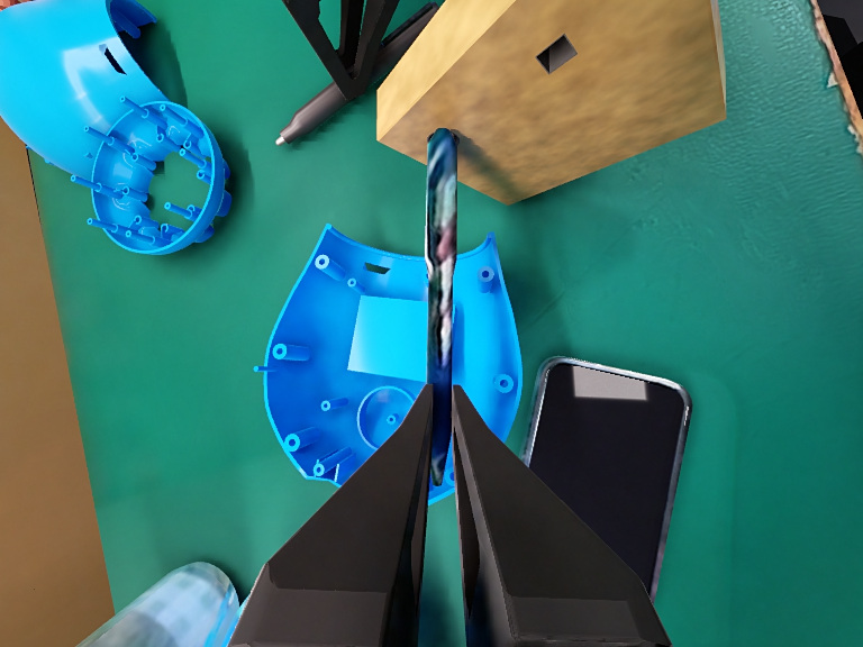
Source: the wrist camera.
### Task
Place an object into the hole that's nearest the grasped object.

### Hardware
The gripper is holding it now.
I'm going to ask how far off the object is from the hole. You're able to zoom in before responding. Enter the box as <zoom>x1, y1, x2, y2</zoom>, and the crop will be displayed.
<zoom>330, 50, 530, 250</zoom>
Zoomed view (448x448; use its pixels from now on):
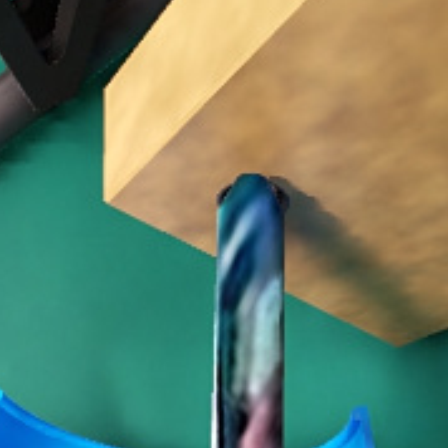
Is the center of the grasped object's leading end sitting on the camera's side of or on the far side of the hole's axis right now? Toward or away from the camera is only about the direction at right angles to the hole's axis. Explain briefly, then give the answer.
Leading end at x=252, y=181, hole at x=253, y=202
Gap along the axis ≈ 1.9 mm
Pushed straight in, it lands at x=252, y=170
Its miss has a component of 31.9 px towards the camera
Scale that way ≈ 3.81 px/mm
Offset = 31.9 / 3.81 = 8.4 mm
=> Camera's side
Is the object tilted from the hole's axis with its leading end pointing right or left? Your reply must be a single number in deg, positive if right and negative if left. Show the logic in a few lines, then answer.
Leading end at x=252, y=181
30 mm back along its center line: x=249, y=351
If it were straight, that would be at x=252, y=347
The difference has a component of 3.2 px left
At about 5.6 px/mm, that's 3.2 / 5.6 = 0.6 mm
Its back end leans asin(0.6 / 30) = 1° that way, so its leading end points right
=> 1
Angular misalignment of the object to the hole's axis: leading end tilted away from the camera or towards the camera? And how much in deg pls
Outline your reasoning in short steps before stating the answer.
If it were straight, the object would be seen about 54° from end-on
It's seen about 57° from end-on
Its back end leans 57 - 54 = 3° away from the camera, so its leading end points towards the camera
=> 3° towards
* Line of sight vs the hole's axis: 55°
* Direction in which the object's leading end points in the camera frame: [0.01, -1.00, -0.04]
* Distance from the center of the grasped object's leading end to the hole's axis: 8.4 mm
